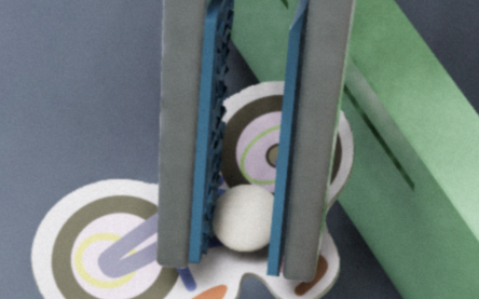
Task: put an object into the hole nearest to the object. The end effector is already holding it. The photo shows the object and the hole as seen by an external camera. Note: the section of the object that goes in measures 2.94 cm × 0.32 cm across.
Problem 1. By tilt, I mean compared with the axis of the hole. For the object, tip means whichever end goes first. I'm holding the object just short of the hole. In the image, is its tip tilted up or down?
Up
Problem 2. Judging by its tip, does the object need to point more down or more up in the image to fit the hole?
down
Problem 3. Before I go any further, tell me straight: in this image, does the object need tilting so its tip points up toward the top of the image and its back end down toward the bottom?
No
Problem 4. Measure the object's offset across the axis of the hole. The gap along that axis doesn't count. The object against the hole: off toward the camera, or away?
away
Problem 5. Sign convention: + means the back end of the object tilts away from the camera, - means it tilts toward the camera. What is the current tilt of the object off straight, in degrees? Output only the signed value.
+3
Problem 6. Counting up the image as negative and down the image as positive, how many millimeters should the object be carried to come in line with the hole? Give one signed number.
+7.1 mm
